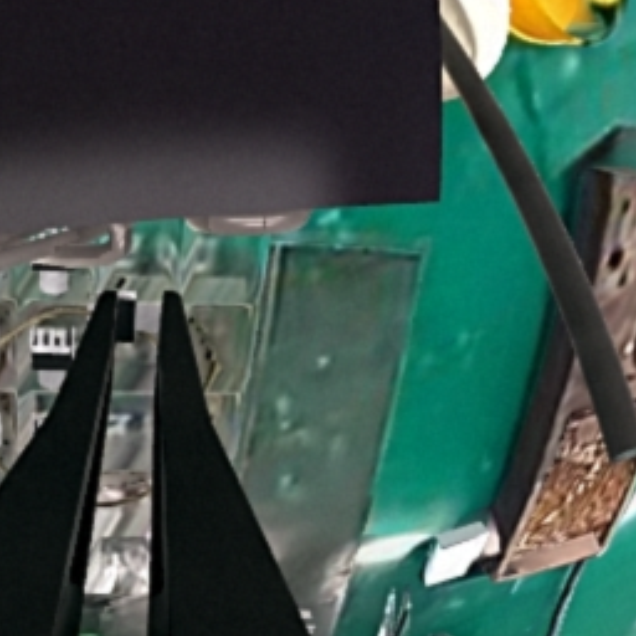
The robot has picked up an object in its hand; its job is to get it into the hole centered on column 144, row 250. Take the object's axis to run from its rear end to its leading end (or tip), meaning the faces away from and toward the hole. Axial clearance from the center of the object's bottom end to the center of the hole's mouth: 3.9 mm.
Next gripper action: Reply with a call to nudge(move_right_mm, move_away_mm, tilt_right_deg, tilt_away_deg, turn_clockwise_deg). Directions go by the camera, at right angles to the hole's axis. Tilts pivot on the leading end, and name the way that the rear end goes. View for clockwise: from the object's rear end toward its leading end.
nudge(7.2, -12.2, 3, 10, 0)

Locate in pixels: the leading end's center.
(125, 311)

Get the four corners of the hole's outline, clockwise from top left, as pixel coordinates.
(108, 198), (188, 203), (178, 300), (101, 296)

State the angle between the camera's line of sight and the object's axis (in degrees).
12.0 degrees

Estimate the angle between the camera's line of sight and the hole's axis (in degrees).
15.9 degrees

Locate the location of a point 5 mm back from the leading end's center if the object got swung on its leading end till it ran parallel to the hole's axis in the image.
(126, 319)

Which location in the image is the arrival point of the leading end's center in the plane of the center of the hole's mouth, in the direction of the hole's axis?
(124, 306)

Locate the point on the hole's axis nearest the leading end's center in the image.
(145, 255)

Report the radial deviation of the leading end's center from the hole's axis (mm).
14.1 mm
